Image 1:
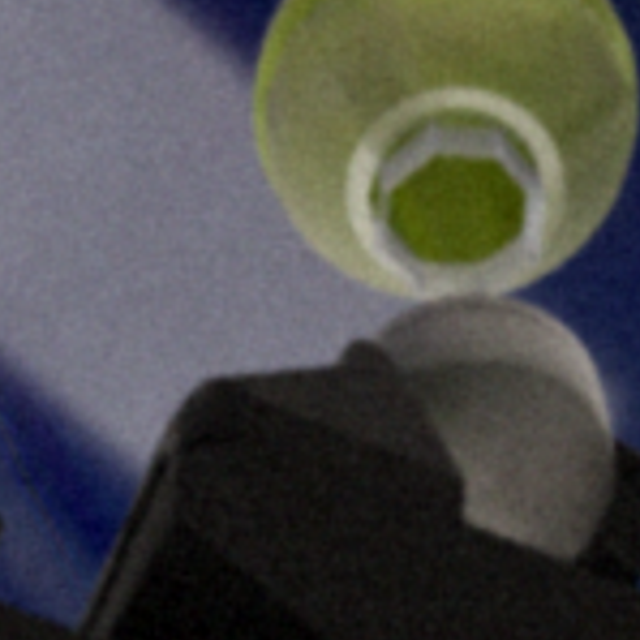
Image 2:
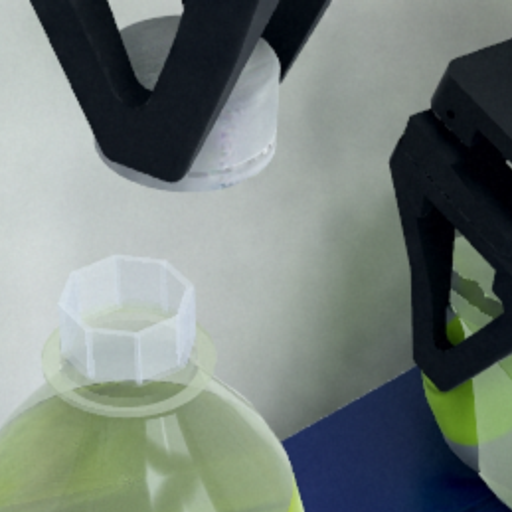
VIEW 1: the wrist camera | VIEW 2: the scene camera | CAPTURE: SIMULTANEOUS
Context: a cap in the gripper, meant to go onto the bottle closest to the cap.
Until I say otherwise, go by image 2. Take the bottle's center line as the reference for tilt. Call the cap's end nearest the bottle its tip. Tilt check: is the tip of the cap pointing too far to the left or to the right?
left
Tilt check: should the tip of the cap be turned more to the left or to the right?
right
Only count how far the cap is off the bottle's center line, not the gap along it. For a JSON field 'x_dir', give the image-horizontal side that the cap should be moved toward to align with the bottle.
left
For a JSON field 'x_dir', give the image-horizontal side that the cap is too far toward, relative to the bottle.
right
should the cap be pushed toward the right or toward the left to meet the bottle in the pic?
toward the left
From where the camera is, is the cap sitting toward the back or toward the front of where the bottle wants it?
front
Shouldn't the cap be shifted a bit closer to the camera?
No
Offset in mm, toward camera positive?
1 mm
